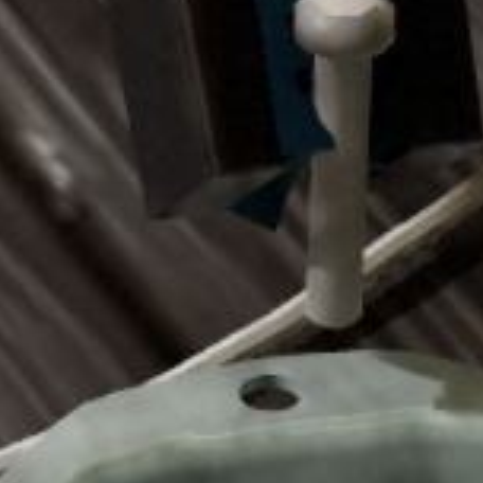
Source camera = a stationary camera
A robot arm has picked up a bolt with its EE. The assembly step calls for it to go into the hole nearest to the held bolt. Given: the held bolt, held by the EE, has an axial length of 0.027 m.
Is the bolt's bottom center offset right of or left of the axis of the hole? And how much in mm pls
4.5 mm right
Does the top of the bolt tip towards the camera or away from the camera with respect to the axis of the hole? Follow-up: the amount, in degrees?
0.1 degrees towards
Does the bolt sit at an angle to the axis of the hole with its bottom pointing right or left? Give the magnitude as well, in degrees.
0.7 degrees left
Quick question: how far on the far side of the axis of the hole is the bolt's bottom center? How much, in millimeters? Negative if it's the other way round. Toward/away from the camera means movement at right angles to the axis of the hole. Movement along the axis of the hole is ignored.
-1.7
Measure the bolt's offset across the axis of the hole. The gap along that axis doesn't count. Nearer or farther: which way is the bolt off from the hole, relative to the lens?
Nearer
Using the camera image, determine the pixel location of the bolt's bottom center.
(333,317)
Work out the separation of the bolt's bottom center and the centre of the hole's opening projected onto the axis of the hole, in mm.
8.2
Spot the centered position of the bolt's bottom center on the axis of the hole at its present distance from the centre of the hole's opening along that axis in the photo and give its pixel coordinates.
(272,302)
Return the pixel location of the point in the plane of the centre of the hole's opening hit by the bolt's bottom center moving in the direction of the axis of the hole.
(331,407)
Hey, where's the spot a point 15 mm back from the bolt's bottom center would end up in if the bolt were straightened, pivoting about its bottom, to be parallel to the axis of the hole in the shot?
(337,146)
